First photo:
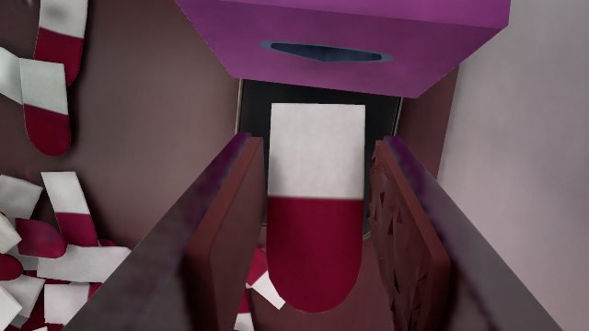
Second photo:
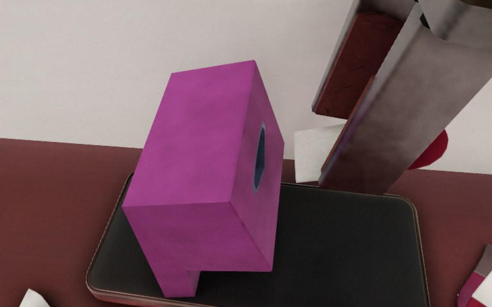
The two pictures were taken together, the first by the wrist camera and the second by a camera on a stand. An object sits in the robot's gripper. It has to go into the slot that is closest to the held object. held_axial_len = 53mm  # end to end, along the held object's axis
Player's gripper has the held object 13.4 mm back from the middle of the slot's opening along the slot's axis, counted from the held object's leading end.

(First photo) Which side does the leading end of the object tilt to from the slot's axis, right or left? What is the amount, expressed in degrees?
6 degrees left
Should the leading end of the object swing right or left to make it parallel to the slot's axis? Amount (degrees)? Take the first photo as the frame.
6 degrees right
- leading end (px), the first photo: (317, 105)
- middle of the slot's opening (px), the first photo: (325, 54)
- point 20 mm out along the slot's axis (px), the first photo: (315, 129)
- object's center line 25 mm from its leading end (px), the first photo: (315, 201)
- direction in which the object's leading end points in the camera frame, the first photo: [0.03, -1.00, 0.02]
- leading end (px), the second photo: (295, 157)
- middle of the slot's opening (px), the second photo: (261, 159)
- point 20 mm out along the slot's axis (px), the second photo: (312, 155)
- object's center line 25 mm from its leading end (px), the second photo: (363, 148)
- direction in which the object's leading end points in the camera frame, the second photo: [-0.96, 0.14, 0.23]
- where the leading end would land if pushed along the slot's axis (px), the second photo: (261, 160)
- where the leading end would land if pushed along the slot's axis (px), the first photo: (324, 54)
